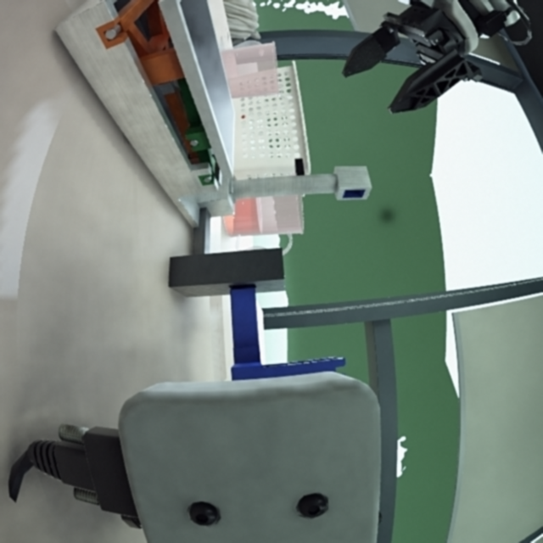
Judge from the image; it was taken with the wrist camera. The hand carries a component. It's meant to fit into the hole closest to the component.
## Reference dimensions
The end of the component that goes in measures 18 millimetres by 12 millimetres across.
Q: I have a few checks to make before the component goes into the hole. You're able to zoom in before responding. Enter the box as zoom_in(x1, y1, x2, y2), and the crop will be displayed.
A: zoom_in(170, 250, 280, 360)
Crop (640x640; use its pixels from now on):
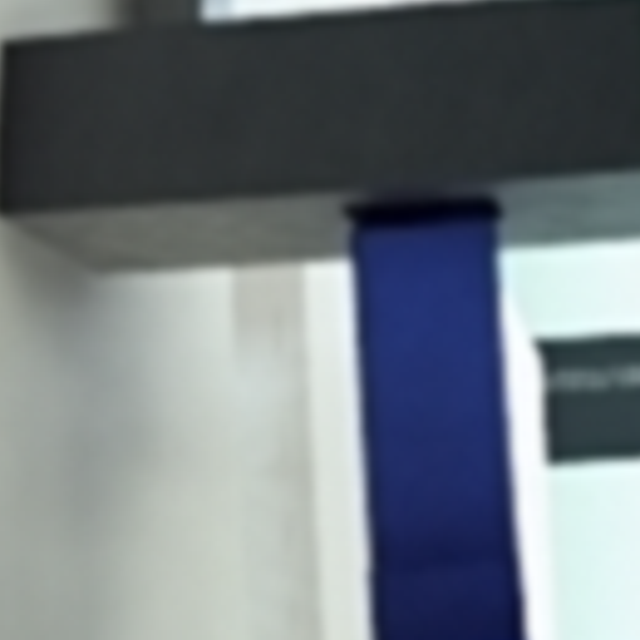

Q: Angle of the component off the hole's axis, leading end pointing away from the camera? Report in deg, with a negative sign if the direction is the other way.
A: -1

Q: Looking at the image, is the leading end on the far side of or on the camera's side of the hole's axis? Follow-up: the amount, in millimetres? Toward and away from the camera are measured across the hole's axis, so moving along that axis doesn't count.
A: Can't tell exactly from this view: probably between 8.0 mm to the camera's side and 3.0 mm to the far side. I'd look again from closer, or from another side.

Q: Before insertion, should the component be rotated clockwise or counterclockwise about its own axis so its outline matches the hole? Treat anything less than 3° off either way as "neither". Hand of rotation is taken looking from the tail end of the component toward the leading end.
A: Counterclockwise

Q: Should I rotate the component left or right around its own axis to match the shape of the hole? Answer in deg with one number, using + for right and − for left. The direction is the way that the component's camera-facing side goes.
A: -7
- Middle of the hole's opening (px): (423, 213)
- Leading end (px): (424, 229)
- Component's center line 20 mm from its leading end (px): (433, 390)
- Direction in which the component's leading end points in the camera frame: [-0.08, -0.96, 0.26]
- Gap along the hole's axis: 1.9 mm
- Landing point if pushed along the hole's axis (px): (423, 213)
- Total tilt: 2°
